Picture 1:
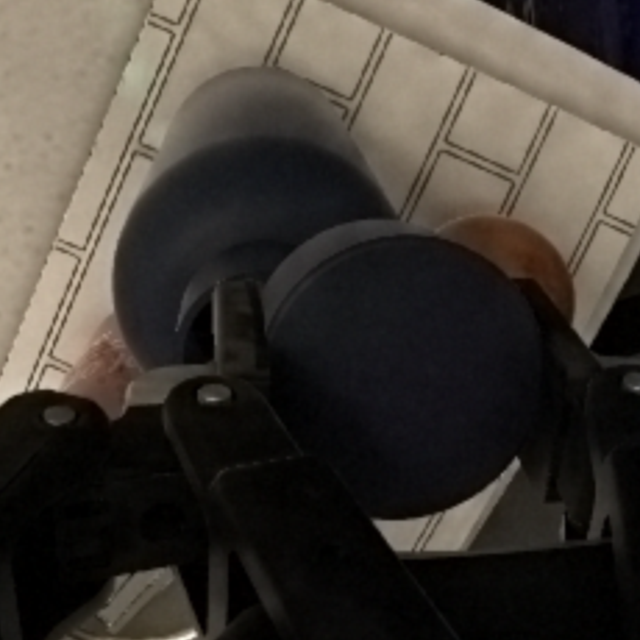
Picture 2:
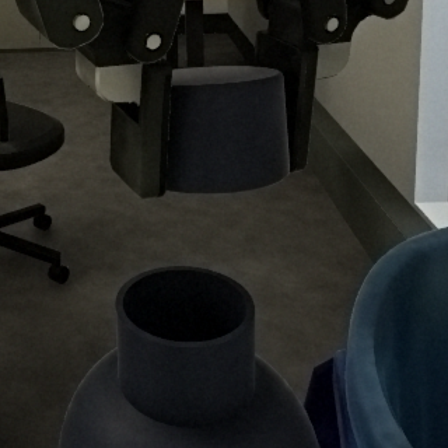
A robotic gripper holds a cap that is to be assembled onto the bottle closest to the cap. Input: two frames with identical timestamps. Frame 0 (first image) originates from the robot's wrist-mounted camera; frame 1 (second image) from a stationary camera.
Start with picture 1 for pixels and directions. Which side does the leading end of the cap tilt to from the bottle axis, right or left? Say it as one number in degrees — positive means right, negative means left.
-4

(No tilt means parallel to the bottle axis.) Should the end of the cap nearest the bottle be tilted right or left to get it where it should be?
right

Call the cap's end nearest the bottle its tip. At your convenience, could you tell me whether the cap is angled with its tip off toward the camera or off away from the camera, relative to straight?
Away

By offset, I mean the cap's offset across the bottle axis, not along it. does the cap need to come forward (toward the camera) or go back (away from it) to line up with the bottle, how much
back, 10.1 mm
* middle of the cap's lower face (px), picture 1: x=374, y=344
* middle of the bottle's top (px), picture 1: x=265, y=358
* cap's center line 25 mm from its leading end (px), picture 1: x=401, y=378
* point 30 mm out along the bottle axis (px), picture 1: x=268, y=424
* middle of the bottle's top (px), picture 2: x=183, y=302
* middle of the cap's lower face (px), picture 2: x=212, y=173
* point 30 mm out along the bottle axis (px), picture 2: x=181, y=196
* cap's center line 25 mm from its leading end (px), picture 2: x=206, y=85
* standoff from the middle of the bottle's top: 2.74 cm
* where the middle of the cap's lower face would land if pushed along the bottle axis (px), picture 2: x=213, y=262
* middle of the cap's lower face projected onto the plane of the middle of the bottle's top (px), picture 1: x=358, y=293
